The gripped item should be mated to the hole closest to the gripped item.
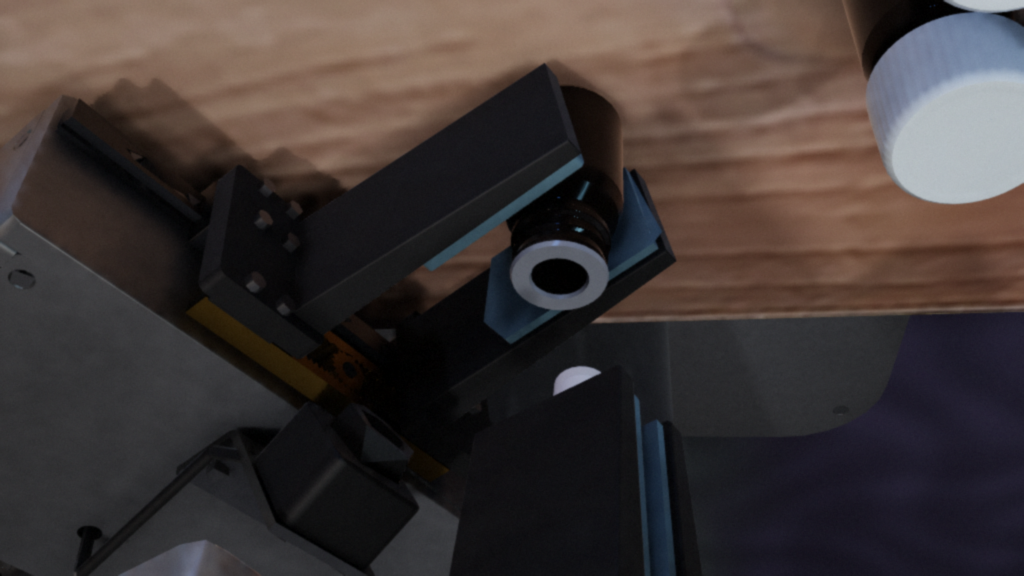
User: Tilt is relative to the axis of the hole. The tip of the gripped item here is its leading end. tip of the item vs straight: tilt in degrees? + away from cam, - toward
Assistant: +9°

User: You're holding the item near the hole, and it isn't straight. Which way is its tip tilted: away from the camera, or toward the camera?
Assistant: away

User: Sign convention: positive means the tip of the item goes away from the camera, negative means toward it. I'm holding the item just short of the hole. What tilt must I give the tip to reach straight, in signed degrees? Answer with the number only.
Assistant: -9

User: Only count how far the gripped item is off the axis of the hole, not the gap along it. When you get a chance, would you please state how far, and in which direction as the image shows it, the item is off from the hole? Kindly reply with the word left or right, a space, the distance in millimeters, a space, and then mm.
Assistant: right 4.8 mm

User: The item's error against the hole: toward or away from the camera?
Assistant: Away
